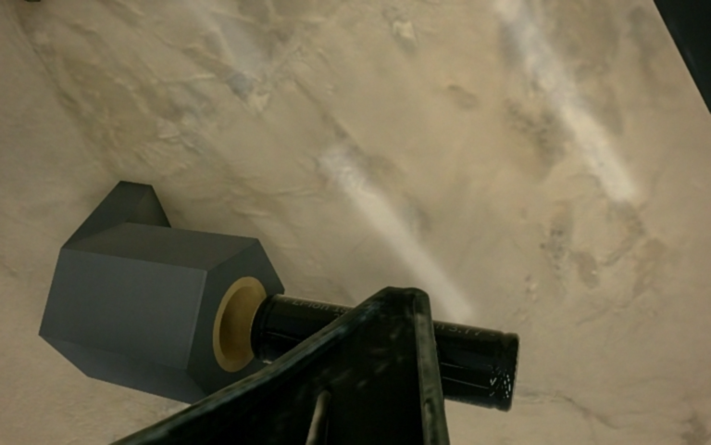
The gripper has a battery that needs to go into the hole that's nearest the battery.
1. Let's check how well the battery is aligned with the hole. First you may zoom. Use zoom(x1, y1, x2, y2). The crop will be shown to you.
zoom(160, 15, 590, 445)
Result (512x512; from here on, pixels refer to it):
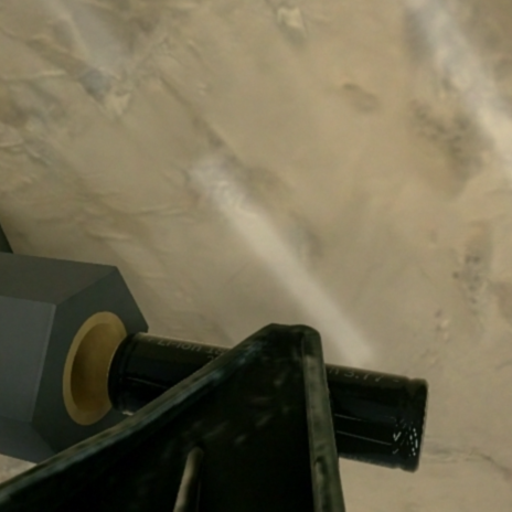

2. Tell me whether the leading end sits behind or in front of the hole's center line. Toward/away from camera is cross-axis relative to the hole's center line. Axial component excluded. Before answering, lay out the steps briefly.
Leading end at (123, 370), hole at (98, 367)
Gap along the axis ≈ 2.8 mm
Pushed straight in, it lands at (112, 368)
Its miss has a component of 14.4 px away from the viewer
Scale that way ≈ 2.33 px/mm
Offset = 14.4 / 2.33 = 6.2 mm
Answer: behind

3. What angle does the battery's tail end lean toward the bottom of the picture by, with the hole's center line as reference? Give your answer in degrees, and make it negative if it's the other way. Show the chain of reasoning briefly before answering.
Leading end at (123, 370)
50 mm back along its center line: (339, 413)
If it were straight, that would be at (337, 411)
The difference has a component of 1.1 px toward the bottom of the picture
At about 5.07 px/mm, that's 1.1 / 5.07 = 0.2 mm
Its tail end leans asin(0.2 / 50) = 0° that way
Answer: 0

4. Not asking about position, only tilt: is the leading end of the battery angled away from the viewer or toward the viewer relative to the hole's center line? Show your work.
If it were straight, the battery would be seen about 60° from end-on
It's seen about 63° from end-on
Its tail end leans 63 - 60 = 3° away from the viewer, so its leading end points toward the viewer
Answer: toward
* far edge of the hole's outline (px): (120, 372)
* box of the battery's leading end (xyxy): [102, 331, 142, 410]
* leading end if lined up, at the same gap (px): (109, 369)
